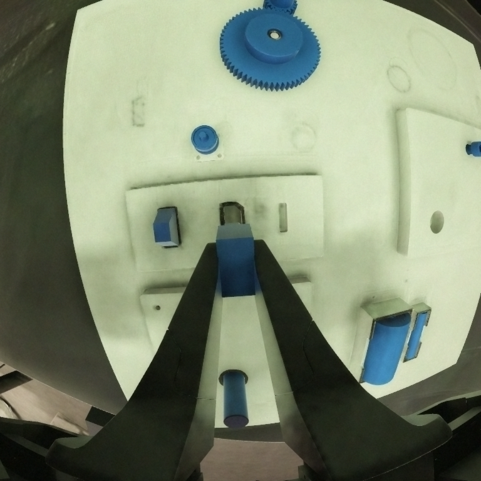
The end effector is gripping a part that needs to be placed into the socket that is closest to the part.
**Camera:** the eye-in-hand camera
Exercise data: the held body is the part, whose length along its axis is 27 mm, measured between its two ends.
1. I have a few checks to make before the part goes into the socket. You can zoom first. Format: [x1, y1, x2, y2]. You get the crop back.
[170, 170, 270, 270]
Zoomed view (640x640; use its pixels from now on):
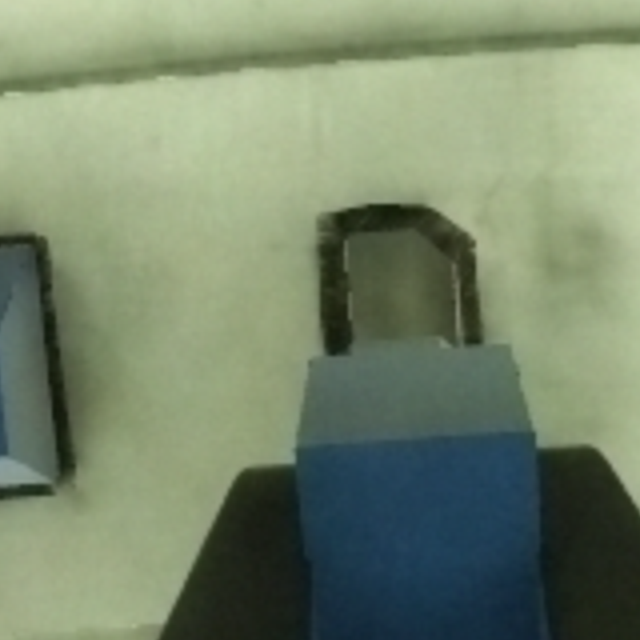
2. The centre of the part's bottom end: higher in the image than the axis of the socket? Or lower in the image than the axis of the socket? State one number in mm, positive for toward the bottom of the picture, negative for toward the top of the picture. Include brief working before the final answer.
Leading end at (419, 457), socket at (406, 333)
Gap along the axis ≈ 35.6 mm
Pushed straight in, it lands at (406, 365)
Its miss has a component of 32.3 px toward the bottom of the picture
Scale that way ≈ 11.15 px/mm
Offset = 32.3 / 11.15 = 2.9 mm
Final answer: +2.9
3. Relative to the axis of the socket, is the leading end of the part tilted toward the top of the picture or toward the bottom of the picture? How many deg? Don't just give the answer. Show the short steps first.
Leading end at (419, 457)
20 mm back along its center line: (426, 580)
If it were straight, that would be at (431, 543)
The difference has a component of 38.3 px toward the bottom of the picture
At about 17.62 px/mm, that's 38.3 / 17.62 = 2.2 mm
Its back end leans asin(2.2 / 20) = 6° that way, so its leading end points toward the top of the picture
Final answer: Up, 6°
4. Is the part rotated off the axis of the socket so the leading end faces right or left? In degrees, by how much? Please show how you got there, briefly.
Leading end at (419, 457)
20 mm back along its center line: (426, 580)
If it were straight, that would be at (431, 543)
The difference has a component of 5.3 px left
At about 18.44 px/mm, that's 5.3 / 18.44 = 0.3 mm
Its back end leans asin(0.3 / 20) = 1° that way, so its leading end points right
Final answer: Right, 1°
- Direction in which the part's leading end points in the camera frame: [-0.04, -0.33, 0.94]
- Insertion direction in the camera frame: [-0.05, -0.23, 0.97]
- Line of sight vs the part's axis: 20°
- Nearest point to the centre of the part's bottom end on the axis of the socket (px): (419, 415)
